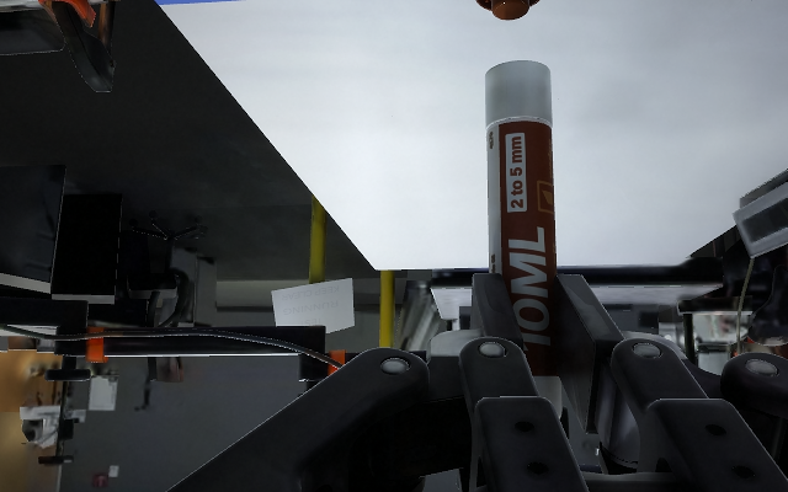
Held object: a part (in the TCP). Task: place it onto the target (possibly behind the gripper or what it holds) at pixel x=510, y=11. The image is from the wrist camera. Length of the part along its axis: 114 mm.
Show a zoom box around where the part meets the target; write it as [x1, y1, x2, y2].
[360, 0, 590, 230]
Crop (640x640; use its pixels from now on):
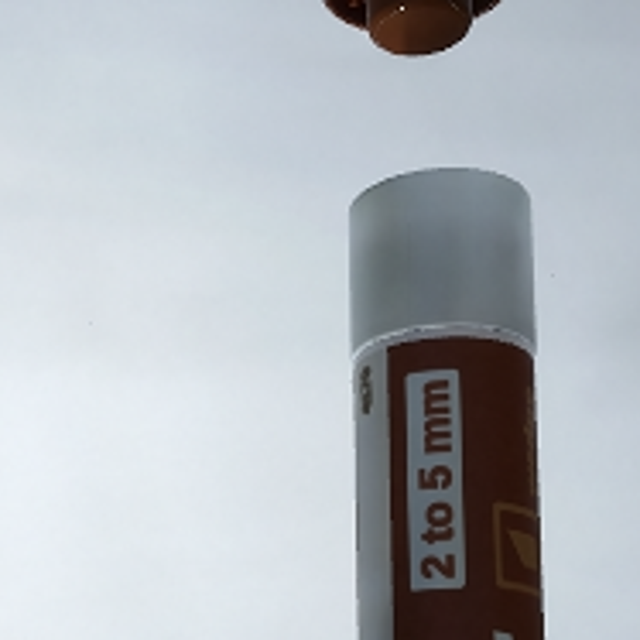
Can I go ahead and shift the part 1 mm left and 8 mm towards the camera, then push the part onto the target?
Yes. It's already straight, so go ahead.
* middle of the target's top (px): (420, 32)
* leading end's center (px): (438, 207)
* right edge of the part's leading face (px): (531, 200)
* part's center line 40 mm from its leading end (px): (449, 601)
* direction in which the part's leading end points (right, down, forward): [0.01, -0.98, 0.19]
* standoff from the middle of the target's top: 15 mm
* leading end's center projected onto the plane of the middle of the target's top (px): (433, 73)
